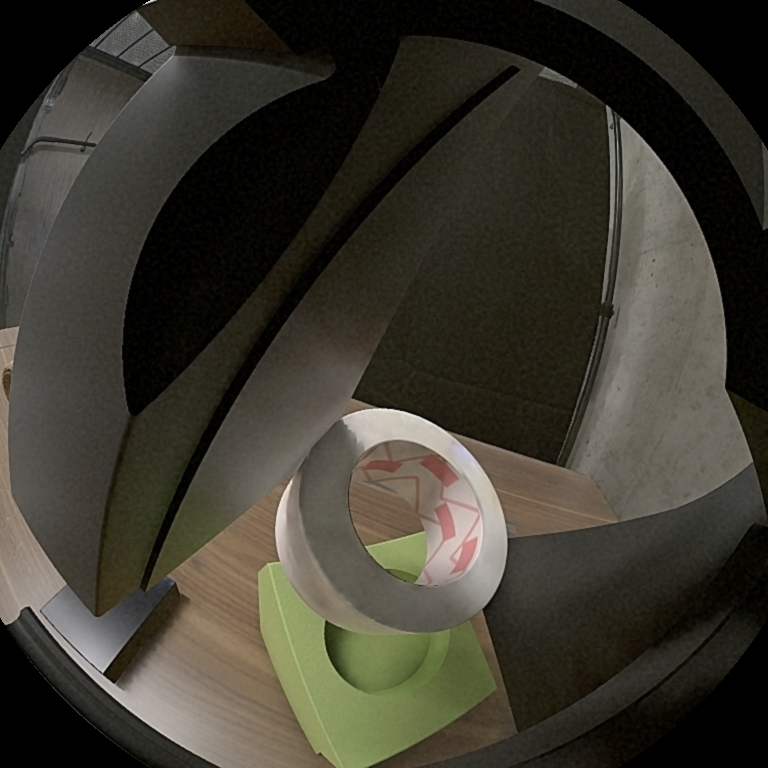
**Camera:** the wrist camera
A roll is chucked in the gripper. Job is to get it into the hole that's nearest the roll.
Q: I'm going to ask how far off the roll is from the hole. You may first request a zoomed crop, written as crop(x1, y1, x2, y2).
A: crop(130, 368, 530, 768)
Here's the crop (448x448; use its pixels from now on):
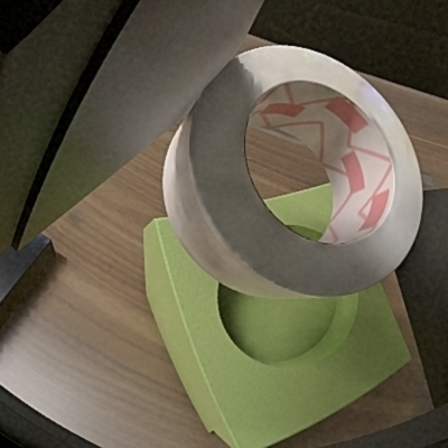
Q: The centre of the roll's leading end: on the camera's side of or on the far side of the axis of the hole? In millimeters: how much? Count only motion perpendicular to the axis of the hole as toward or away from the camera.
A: 24.6 mm to the camera's side
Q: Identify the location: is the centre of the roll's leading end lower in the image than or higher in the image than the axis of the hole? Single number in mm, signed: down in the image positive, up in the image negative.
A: -40.2
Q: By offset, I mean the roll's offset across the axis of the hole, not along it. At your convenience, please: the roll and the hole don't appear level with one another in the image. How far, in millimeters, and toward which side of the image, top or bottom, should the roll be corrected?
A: Toward the bottom, 40.2 mm
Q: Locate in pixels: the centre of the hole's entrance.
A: (294, 296)
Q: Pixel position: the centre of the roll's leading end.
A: (274, 188)
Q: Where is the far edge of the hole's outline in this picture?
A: (355, 275)
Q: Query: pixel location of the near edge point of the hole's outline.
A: (219, 313)
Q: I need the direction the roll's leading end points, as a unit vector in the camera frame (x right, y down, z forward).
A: [-0.48, 0.64, 0.60]
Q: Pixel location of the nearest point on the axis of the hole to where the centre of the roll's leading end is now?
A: (372, 290)
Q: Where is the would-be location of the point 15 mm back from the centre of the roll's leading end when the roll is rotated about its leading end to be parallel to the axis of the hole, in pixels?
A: (299, 173)
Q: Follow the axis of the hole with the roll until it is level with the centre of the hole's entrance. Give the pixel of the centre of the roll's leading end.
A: (221, 217)
